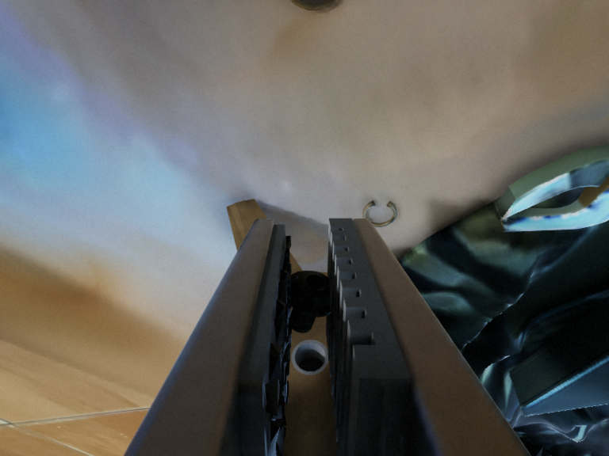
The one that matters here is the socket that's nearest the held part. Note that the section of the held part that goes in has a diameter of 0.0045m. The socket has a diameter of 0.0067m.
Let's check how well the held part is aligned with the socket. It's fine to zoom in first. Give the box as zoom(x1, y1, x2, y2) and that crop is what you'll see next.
zoom(220, 266, 410, 456)
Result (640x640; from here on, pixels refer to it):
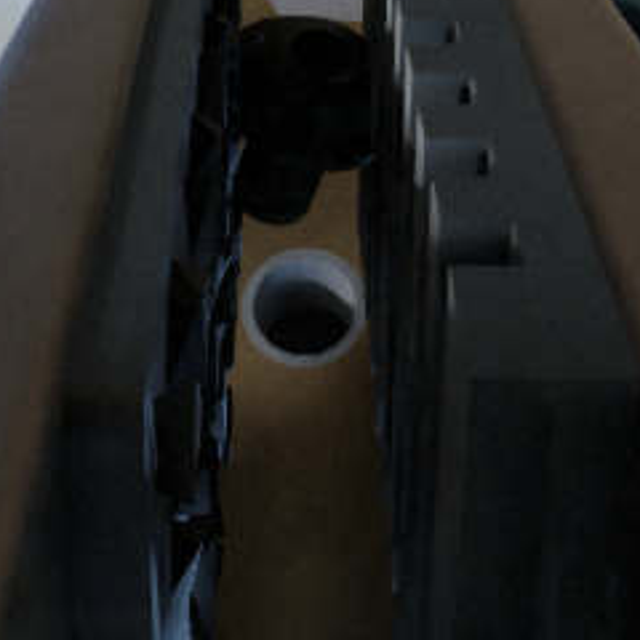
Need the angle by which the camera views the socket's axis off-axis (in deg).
28
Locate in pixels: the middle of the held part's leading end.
(269, 195)
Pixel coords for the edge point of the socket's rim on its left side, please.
(252, 311)
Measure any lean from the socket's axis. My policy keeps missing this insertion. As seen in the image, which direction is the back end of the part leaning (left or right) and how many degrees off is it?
Right, 18 degrees
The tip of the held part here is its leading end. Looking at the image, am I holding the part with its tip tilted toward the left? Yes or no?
Yes
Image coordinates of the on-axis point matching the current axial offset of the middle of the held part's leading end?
(290, 168)
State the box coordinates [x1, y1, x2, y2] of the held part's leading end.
[229, 163, 309, 230]
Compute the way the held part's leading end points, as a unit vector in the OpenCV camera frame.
[-0.25, 0.78, 0.58]
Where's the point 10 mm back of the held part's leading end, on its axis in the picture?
(317, 73)
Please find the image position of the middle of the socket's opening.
(304, 305)
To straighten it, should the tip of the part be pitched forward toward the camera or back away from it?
The tip should be pitched back away from the camera.
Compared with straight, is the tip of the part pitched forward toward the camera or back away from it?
The tip is pitched forward toward the camera.
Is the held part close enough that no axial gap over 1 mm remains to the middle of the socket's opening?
No
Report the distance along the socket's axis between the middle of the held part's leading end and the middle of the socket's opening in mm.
15.9 mm
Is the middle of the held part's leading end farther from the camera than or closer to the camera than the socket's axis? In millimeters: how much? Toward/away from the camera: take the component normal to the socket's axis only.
1.6 mm closer
